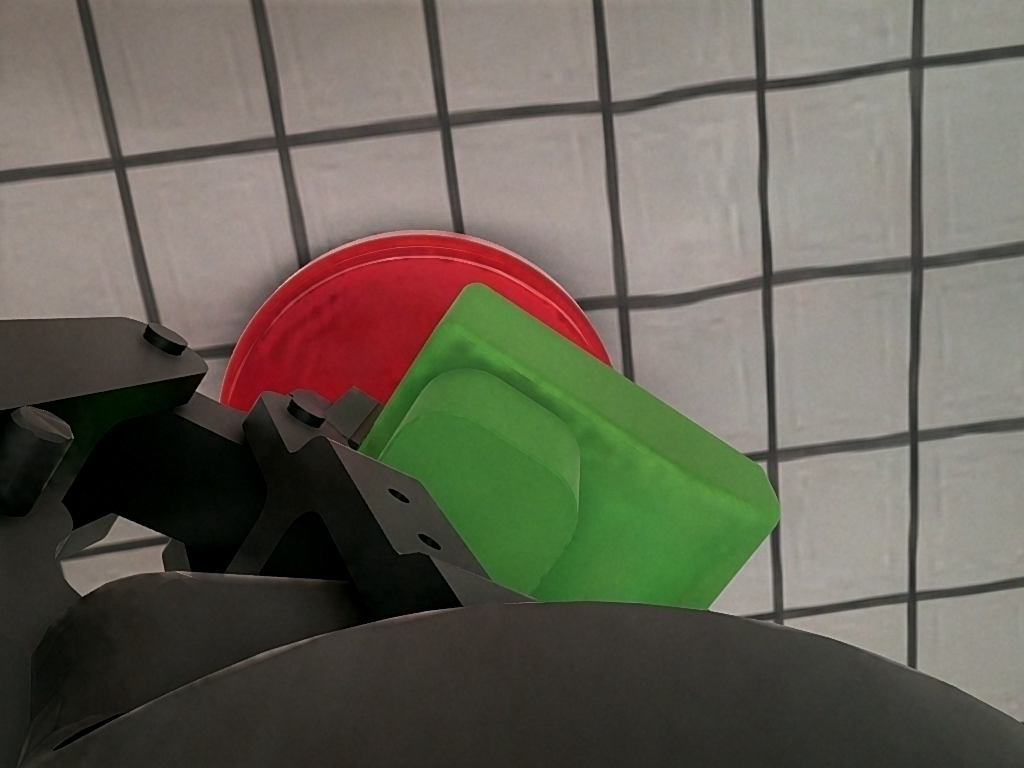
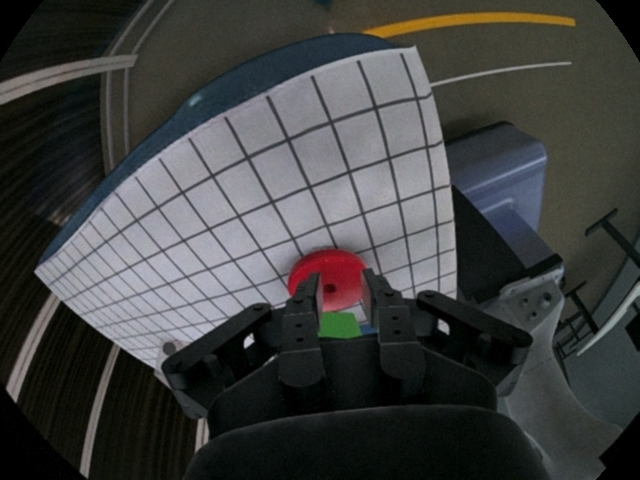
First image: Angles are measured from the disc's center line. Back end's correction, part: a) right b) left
a
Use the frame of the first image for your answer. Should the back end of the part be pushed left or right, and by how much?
Right, 8°
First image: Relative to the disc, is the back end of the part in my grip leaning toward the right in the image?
No
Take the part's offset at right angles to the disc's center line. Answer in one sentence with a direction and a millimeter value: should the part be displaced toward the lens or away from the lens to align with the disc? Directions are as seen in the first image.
It should be displaced 2.7 mm away from the lens.
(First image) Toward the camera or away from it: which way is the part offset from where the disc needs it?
Toward
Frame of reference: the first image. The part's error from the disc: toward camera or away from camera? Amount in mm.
Toward camera, 2.7 mm.
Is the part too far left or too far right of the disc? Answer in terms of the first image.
right
